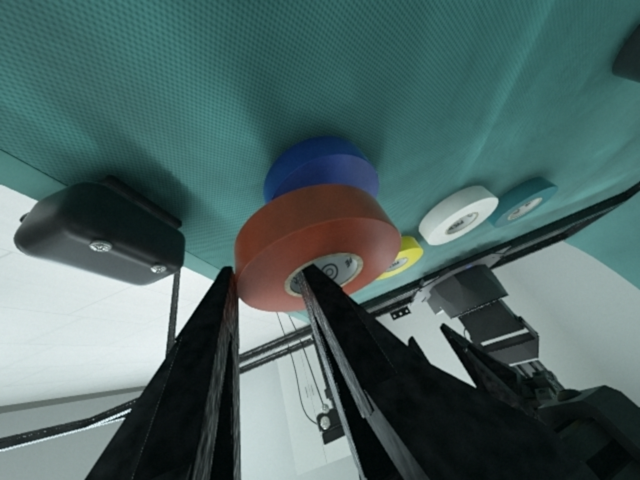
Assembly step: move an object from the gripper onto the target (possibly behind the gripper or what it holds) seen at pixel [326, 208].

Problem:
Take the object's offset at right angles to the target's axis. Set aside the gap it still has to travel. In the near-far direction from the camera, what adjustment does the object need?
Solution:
Move it farther from the camera.
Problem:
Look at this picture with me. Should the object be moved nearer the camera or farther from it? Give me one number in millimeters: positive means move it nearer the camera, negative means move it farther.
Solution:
-10.8 mm
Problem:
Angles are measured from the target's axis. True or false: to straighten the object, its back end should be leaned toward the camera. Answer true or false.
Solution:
false
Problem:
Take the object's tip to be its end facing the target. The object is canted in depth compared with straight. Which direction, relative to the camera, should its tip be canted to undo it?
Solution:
Toward the camera
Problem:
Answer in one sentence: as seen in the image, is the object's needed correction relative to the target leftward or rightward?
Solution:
Its needed correction is rightward.
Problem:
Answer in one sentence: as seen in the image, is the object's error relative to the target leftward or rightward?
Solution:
Its error is leftward.
